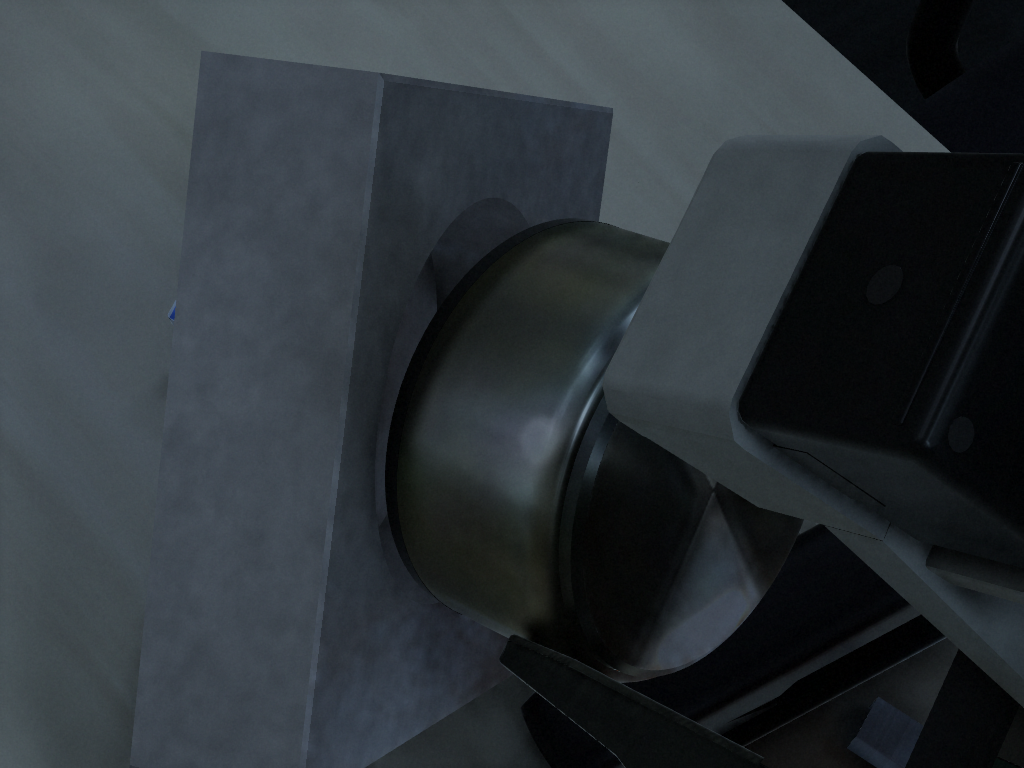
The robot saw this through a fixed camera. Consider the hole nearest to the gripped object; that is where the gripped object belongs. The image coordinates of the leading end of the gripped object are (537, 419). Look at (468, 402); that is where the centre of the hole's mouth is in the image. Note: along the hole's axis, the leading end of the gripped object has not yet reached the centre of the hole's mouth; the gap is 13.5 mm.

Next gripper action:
Tilt the gripped object's tail end 9° toward the top of the picture and 19° away from the viewer, pivoting on its leading end. Move the gripped object 0.7 mm toward the top of the picture and 0.9 mm away from the viewer. Then push it straight in.
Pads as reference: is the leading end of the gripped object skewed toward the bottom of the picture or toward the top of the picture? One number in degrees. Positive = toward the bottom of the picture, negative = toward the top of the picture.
-2
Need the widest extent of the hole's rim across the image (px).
412 px
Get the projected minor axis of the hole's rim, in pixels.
155 px
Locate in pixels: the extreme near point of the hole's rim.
(384, 385)
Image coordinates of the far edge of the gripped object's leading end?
(651, 451)
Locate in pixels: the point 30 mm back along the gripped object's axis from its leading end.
(673, 474)
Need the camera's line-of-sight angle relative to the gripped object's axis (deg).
52°
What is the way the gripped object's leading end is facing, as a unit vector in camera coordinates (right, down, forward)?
[-0.72, -0.28, 0.64]
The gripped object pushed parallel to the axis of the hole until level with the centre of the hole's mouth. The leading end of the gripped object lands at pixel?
(465, 405)
